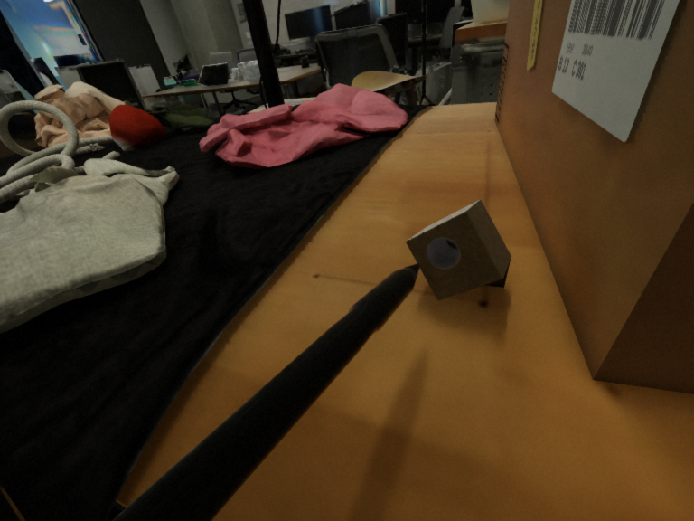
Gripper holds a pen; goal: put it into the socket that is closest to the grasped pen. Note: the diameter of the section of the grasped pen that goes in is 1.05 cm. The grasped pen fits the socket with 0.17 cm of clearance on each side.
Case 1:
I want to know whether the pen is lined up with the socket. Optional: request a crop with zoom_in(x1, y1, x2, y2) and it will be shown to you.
zoom_in(360, 190, 470, 300)
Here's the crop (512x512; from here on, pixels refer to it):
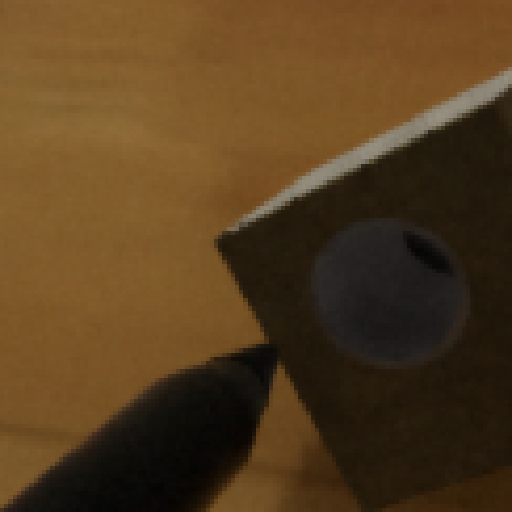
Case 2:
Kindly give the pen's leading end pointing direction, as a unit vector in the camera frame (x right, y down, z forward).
[0.52, -0.32, 0.79]
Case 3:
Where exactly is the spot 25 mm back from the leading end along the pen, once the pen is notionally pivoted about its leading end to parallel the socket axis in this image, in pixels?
(155,458)
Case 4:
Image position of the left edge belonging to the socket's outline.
(317,282)
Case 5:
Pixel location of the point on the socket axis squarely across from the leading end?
(329,354)
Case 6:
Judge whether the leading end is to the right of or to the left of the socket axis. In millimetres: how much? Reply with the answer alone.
Left, 5.6 mm
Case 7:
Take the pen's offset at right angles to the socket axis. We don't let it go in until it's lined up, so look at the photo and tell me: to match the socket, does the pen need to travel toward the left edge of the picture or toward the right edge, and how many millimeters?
Toward the right edge, 5.6 mm
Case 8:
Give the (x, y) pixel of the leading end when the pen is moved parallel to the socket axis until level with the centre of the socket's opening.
(330,295)
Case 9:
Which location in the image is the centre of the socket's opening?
(387,294)
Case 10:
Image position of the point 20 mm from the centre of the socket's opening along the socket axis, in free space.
(322,361)
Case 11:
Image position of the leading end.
(268,353)
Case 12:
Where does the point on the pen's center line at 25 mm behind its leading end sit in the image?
(159,462)
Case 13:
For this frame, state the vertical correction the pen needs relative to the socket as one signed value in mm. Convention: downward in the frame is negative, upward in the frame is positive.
+1.2 mm
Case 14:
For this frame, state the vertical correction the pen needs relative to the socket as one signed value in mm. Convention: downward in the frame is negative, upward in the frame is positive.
+1.2 mm
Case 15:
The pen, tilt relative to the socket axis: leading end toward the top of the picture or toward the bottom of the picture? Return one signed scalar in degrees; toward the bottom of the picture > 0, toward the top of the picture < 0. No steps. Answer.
-1
